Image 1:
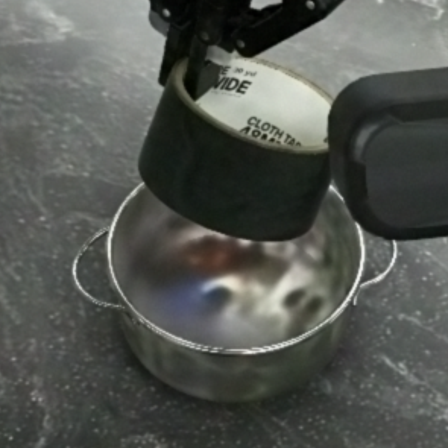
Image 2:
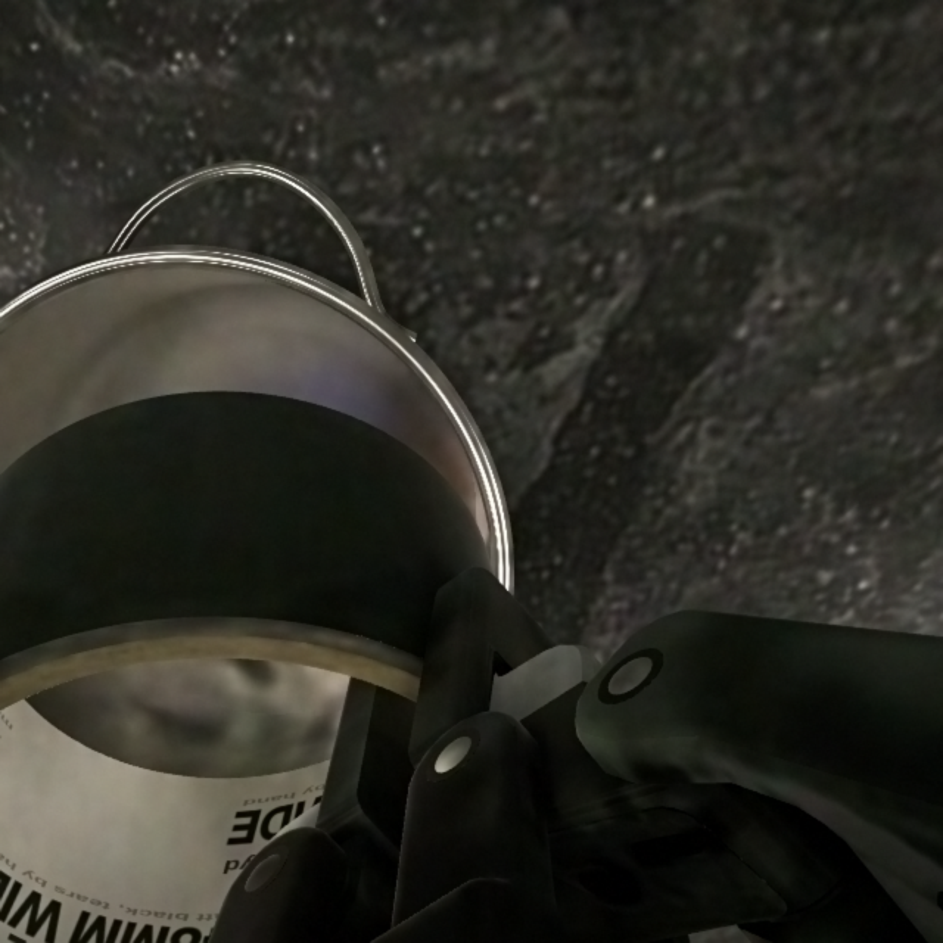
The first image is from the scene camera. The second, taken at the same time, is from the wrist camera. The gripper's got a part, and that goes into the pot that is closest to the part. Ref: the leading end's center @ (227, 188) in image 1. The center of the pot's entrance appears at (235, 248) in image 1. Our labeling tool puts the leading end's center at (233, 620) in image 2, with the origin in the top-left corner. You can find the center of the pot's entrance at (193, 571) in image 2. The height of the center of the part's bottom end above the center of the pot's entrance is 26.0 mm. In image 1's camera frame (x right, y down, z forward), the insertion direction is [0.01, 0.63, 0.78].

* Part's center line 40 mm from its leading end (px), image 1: (255, 115)
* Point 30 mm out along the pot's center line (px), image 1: (236, 207)
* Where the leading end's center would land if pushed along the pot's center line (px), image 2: (273, 576)
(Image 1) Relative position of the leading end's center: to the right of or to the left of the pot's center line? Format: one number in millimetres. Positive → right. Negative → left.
-4.4
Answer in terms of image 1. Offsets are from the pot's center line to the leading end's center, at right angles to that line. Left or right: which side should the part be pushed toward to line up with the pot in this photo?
right
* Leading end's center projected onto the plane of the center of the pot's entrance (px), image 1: (226, 224)
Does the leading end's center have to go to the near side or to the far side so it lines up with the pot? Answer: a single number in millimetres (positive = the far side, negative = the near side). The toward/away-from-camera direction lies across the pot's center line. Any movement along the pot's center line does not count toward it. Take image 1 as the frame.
-15.0
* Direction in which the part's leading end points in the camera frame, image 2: [-0.15, -0.55, 0.82]
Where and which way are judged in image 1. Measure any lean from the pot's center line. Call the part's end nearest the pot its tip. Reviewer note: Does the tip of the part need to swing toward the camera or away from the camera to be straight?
The tip needs to swing 20° away from the camera.
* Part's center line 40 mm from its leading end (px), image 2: (221, 821)
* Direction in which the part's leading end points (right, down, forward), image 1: [-0.30, 0.81, 0.51]
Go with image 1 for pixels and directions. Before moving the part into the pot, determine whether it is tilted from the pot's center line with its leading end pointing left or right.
Left
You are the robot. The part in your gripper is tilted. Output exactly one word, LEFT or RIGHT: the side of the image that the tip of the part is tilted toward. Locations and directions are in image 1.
LEFT
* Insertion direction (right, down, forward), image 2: [0.06, -0.18, 0.98]
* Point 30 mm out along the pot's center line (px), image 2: (132, 623)
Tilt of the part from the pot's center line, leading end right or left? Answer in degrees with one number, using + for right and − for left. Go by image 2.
-12
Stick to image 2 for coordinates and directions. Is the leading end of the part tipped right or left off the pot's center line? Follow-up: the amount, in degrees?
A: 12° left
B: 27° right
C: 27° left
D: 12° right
A
